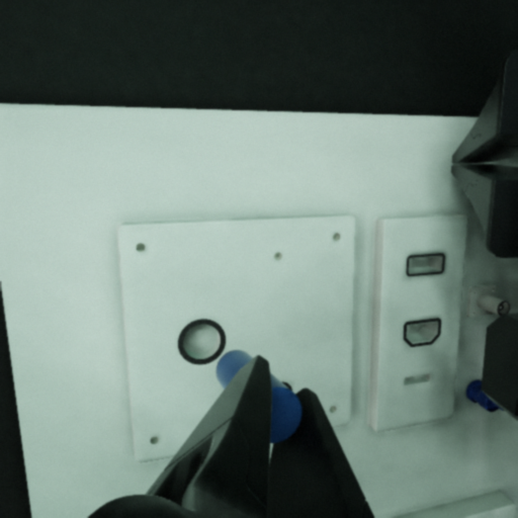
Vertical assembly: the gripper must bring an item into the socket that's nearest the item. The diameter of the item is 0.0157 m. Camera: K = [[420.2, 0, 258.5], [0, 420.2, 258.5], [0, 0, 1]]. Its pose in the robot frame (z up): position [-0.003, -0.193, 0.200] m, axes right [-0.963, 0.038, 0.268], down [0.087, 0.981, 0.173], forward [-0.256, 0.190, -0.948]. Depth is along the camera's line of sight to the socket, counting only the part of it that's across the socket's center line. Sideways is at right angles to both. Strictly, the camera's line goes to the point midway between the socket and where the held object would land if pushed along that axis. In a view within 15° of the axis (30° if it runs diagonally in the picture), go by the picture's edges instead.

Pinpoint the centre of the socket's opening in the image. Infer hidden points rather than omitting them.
(202, 342)
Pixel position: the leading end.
(235, 369)
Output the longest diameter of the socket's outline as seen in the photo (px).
38 px
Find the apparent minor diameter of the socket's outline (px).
35 px
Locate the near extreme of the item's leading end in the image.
(227, 351)
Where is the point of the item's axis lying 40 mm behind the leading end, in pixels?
(266, 404)
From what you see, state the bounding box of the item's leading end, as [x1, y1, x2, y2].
[215, 349, 254, 389]
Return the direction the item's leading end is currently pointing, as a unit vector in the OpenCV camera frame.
[-0.29, -0.01, 0.96]
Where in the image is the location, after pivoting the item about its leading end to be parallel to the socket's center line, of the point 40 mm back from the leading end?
(264, 426)
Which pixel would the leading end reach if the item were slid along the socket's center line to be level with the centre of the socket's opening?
(220, 340)
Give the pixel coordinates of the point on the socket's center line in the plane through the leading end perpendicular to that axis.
(213, 372)
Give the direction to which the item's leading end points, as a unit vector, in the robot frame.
[0.03, 0.16, -0.99]
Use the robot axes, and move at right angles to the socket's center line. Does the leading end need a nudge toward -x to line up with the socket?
no
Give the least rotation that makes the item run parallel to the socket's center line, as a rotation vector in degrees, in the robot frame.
[-9, 2, 0]
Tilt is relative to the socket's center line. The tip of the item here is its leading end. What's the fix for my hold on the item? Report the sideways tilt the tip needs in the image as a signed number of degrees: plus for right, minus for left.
5°
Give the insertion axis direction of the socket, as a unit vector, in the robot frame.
[0.00, 0.00, -1.00]
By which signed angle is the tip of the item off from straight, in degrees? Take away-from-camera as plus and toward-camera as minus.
+8°
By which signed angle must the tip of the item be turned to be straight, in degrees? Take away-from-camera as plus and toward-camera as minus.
-8°
